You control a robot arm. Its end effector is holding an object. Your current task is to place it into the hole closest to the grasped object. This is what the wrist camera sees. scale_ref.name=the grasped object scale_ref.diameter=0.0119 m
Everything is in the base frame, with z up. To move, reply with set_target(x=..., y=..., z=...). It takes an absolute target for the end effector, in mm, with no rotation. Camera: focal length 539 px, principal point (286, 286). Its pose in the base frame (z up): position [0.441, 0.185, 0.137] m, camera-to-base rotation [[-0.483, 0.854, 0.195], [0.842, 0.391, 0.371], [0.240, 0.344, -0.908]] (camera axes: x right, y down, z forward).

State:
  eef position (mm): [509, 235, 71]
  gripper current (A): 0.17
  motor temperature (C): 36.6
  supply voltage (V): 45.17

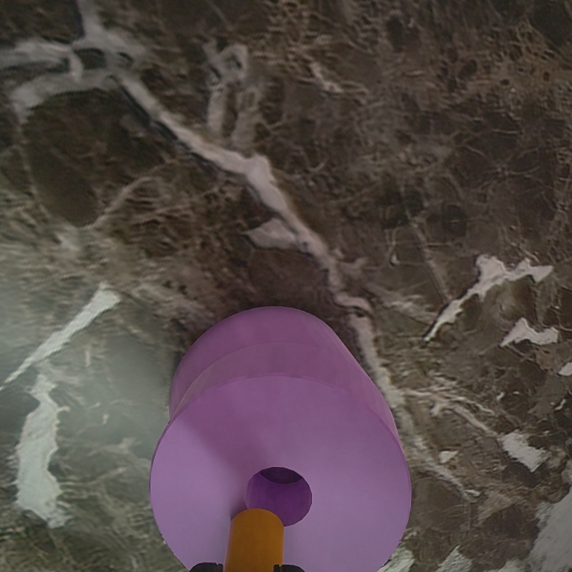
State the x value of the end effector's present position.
509 mm
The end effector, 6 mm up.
set_target(x=509, y=235, z=77)
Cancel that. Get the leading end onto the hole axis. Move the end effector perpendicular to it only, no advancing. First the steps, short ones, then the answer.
Now at [509, 235, 71]
Move by [-8, 1, 0]
x: 509 - 8 = 501
y: 235 + 1 = 236
z: 71 + 0 = 71
Final answer: set_target(x=501, y=236, z=71)
